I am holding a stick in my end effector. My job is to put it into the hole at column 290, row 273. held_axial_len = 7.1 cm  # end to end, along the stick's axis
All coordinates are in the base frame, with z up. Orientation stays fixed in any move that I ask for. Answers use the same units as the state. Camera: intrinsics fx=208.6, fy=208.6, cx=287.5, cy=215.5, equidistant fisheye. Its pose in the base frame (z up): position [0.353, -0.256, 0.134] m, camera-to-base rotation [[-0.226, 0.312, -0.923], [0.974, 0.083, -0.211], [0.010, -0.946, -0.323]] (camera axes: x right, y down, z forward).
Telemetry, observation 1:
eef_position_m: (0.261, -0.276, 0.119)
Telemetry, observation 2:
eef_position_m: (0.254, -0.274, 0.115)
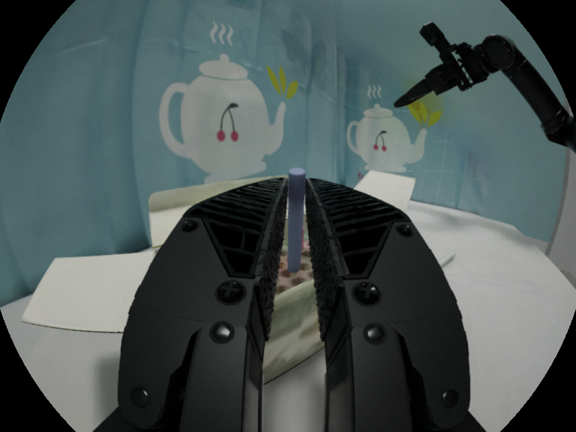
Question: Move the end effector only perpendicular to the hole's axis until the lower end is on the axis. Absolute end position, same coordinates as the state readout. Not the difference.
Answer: (0.258, -0.275, 0.115)
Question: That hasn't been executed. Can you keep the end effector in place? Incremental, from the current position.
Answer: (0.000, 0.000, 0.000)
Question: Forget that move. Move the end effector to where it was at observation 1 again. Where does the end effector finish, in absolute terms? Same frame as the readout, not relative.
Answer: (0.261, -0.276, 0.119)
